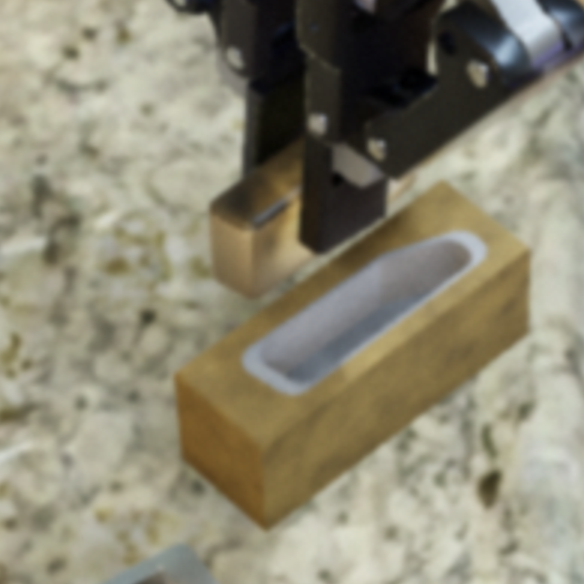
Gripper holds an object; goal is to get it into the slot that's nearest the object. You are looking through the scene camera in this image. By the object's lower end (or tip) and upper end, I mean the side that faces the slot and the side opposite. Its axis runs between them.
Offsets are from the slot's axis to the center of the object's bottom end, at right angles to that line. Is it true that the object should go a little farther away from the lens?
No

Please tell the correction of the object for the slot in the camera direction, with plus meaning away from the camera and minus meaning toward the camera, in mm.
-20.8 mm

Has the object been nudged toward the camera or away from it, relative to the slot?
Away from it

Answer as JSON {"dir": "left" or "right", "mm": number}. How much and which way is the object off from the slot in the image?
{"dir": "left", "mm": 10.8}
